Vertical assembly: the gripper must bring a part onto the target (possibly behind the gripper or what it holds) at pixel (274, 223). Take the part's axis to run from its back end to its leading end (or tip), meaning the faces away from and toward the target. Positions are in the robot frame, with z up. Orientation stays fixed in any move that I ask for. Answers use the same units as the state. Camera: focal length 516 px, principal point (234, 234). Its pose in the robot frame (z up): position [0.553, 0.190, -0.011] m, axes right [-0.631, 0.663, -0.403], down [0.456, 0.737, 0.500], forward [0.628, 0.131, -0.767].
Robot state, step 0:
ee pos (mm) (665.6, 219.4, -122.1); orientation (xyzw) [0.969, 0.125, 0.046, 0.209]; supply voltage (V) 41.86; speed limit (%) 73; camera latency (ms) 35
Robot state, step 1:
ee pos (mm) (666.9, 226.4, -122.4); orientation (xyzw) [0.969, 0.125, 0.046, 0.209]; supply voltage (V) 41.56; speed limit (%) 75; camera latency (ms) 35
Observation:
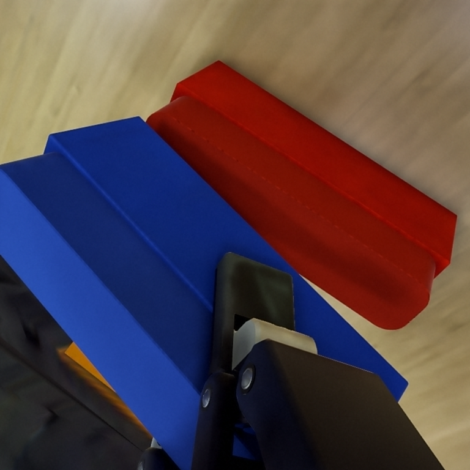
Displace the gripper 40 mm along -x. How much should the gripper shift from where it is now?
(-40.0, 0.0, 0.0)

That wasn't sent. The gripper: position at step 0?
(665.6, 219.4, -122.1)

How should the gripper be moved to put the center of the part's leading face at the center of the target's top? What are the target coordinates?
(660.9, 225.6, -146.2)
